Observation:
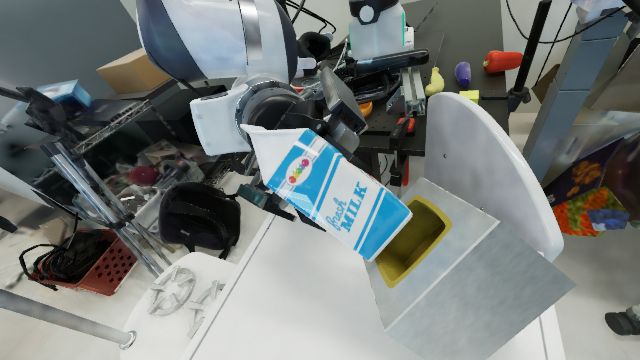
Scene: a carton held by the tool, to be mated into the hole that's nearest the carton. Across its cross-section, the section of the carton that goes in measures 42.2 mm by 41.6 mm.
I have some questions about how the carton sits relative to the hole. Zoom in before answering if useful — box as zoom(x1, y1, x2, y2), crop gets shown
zoom(210, 0, 570, 360)
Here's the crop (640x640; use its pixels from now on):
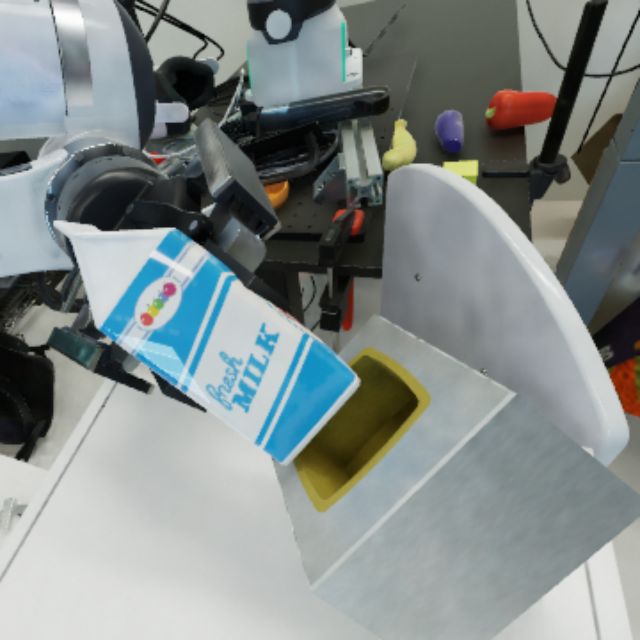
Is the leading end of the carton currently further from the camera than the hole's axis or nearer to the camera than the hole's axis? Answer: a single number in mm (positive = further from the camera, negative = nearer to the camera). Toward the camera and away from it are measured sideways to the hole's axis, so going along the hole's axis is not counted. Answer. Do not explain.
19.9
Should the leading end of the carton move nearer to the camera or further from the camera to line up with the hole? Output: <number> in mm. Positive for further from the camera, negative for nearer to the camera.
-19.9
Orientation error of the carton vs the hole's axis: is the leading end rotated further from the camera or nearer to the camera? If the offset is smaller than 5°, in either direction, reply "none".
none
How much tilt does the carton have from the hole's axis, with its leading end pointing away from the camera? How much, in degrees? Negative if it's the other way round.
-4
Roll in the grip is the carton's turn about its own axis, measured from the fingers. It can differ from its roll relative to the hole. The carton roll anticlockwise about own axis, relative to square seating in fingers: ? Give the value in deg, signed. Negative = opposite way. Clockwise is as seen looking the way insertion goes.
-1
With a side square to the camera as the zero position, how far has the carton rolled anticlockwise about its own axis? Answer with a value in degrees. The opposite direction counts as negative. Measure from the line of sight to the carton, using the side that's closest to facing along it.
-10
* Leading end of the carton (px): (311, 404)
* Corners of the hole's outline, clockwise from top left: (365, 348), (428, 400), (320, 510), (289, 433)
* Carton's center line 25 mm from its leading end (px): (258, 363)
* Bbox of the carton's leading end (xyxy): [271, 350, 365, 470]
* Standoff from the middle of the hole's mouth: 2.4 mm
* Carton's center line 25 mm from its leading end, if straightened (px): (258, 365)
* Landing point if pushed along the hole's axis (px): (316, 408)
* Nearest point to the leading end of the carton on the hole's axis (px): (340, 415)
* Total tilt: 4°
